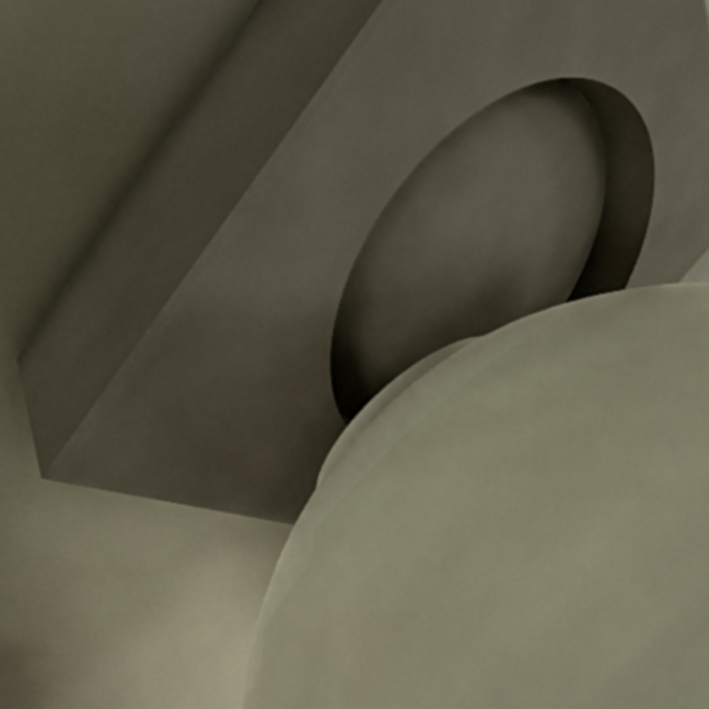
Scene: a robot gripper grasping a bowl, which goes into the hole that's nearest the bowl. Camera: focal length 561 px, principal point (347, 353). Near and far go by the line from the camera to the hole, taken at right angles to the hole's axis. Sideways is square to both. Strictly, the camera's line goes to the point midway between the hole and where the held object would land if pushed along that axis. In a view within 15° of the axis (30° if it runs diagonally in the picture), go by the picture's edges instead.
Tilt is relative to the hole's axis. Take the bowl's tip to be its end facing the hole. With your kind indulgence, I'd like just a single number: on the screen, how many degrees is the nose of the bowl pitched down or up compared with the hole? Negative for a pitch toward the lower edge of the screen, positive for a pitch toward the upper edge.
+3.3°
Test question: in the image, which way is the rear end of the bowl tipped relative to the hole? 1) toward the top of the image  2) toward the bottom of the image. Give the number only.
2
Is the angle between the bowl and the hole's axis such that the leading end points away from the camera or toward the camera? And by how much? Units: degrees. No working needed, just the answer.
Toward, 10.8 degrees
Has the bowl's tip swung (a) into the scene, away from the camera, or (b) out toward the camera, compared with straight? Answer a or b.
b
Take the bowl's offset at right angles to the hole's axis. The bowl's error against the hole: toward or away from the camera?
Toward
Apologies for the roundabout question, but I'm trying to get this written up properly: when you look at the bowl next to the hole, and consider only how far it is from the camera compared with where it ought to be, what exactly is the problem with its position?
It's too close to the camera
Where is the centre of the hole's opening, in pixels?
(508, 301)
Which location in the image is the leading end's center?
(416, 431)
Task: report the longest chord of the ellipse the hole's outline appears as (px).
436 px
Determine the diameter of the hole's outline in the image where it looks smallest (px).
248 px
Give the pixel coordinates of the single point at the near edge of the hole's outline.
(404, 179)
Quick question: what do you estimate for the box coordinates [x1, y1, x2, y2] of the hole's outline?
[330, 79, 654, 460]
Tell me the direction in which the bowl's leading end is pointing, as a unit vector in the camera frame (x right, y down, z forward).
[-0.57, -0.63, 0.53]
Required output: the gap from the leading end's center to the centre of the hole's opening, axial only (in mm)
5.3 mm
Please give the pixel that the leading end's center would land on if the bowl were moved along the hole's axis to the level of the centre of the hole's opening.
(401, 415)
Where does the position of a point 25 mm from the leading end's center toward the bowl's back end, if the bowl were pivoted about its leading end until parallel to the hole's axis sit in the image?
(504, 522)
